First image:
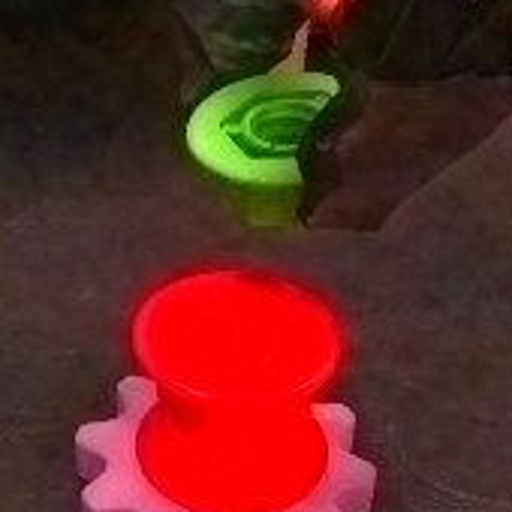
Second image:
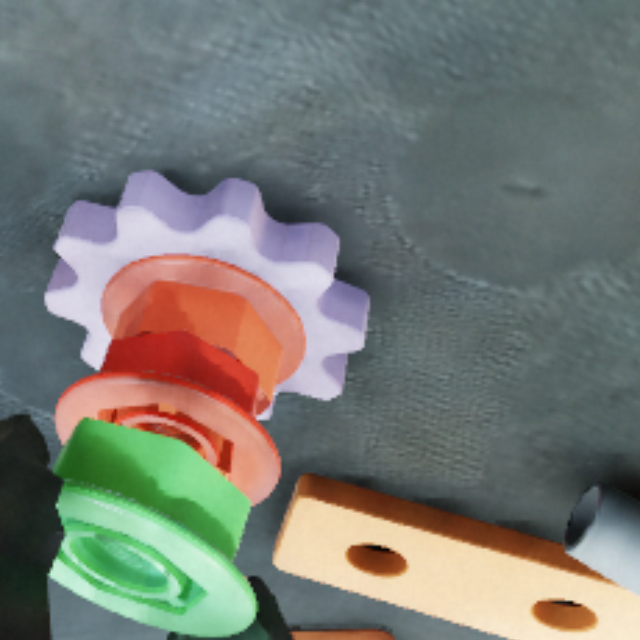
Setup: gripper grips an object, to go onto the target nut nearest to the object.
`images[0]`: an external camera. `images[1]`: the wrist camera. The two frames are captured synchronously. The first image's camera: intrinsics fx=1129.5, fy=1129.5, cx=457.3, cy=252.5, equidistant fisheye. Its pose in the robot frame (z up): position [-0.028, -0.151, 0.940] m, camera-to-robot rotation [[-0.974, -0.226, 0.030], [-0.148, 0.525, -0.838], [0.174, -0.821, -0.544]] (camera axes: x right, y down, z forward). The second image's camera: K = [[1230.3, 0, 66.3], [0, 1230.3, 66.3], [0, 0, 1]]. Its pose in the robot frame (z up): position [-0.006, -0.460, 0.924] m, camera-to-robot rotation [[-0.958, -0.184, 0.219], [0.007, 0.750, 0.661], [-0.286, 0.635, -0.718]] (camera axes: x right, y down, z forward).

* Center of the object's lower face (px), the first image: x=292, y=183
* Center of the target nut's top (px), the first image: x=238, y=331
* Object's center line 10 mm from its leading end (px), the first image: x=289, y=135
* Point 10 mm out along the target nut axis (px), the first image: x=241, y=282
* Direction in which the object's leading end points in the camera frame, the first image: [-0.05, 0.78, 0.63]
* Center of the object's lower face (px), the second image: x=153, y=475
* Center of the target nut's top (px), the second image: x=163, y=452
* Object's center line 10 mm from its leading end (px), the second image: x=125, y=547
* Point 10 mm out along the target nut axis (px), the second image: x=147, y=511
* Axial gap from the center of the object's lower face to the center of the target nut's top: 1.7 cm
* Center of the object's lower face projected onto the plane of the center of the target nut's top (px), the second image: x=181, y=369
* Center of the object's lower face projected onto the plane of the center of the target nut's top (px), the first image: x=283, y=263

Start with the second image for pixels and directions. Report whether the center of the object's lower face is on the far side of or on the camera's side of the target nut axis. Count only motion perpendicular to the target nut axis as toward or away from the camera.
Camera's side

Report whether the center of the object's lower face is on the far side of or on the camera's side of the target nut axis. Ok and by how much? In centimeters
Camera's side, 2.2 cm

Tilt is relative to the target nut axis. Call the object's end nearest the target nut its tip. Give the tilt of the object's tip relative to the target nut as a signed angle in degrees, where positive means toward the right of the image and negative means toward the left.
+6°

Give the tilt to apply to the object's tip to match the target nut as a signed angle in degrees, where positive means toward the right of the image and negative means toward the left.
-6°

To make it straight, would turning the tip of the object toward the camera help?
No

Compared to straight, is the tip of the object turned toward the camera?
Yes
